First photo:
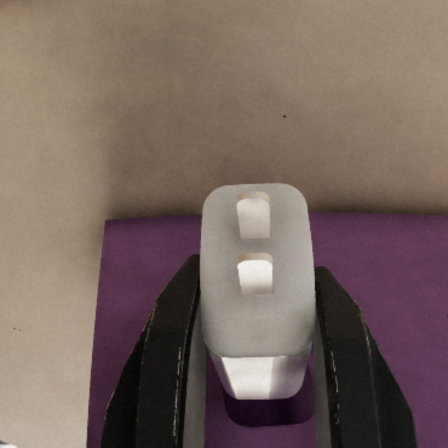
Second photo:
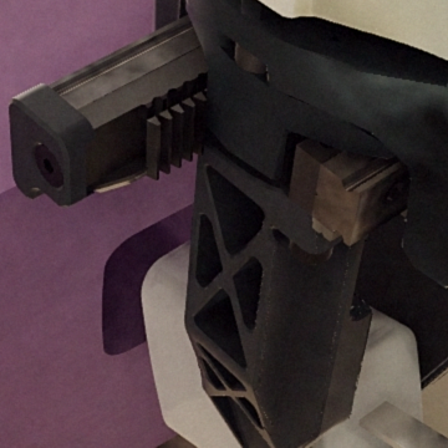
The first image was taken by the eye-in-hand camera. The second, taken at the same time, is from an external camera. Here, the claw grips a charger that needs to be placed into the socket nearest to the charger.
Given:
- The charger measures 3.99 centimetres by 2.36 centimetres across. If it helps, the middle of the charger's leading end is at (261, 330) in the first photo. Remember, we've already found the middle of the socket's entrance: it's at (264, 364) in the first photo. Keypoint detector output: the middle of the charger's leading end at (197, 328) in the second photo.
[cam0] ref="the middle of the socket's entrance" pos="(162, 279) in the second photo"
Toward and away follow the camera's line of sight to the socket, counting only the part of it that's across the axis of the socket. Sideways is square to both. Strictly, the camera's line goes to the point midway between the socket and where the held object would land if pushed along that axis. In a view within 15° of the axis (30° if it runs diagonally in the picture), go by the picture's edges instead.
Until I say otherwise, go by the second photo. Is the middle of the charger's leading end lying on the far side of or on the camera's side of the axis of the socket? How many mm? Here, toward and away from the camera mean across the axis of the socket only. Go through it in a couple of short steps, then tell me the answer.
The second photo: leading end at (197, 328), socket at (162, 279)
The first photo: leading end at (261, 330), socket at (264, 364)
Let g be the gap along the axis, d the offset away from the second photo's camera, and s the offset to the right in the second photo
s ≈ -0.2 mm
In the second photo it looks 11.1 mm out along the axis: 0.91 g + 0.41 d = 11.1
In the first photo it looks -2.1 mm across the axis (right is positive): -0.55 d - 0.83 s = -2.1
Solving: g = 10.3 mm, d = 4.1 mm
Final answer: far side, 4.1 mm
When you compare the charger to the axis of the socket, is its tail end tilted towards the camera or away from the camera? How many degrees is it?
towards, 20°
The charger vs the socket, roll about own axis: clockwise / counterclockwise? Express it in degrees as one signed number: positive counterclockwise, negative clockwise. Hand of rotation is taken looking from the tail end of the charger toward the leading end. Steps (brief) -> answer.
Across its leading end, its midline runs from (148, 359) to (244, 298)
Matched to the socket, that would run from (150, 364) to (243, 293)
So it's rolled about 6° clockwise
Final answer: -6
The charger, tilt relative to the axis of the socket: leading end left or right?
left
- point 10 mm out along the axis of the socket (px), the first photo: (267, 341)
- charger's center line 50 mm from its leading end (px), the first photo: (255, 251)
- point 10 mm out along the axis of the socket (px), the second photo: (192, 319)
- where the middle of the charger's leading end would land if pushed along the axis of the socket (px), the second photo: (166, 287)
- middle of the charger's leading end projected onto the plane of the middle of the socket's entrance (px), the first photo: (258, 354)
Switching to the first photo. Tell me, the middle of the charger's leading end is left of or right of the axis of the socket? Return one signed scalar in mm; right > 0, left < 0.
-2.0
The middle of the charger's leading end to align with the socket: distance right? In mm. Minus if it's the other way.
2.0
